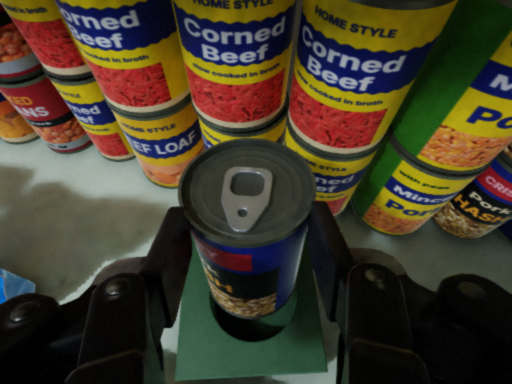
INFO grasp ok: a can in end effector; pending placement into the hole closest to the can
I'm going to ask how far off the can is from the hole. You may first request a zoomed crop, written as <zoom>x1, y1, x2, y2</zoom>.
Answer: <zoom>60, 94, 350, 384</zoom>
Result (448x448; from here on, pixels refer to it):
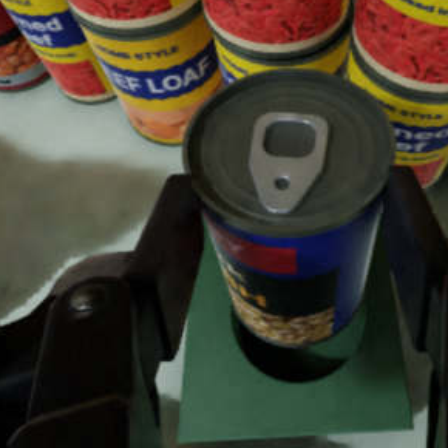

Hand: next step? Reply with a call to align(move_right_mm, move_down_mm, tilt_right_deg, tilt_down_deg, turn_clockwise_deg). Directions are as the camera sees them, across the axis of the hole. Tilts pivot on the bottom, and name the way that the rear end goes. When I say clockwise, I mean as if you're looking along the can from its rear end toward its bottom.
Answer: align(0.0, 7.4, 0, 8, 0)
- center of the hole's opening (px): [298, 307]
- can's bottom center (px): [297, 276]
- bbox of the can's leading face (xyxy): [229, 217, 365, 348]
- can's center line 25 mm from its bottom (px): [295, 246]
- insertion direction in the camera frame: [0.01, 0.53, 0.85]
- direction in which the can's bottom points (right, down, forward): [0.02, 0.63, 0.77]

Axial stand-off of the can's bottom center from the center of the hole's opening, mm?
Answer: Can't tell exactly from nearly end-on: roughly 9 to 30 mm. A side view would help.
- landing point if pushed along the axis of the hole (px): [298, 289]
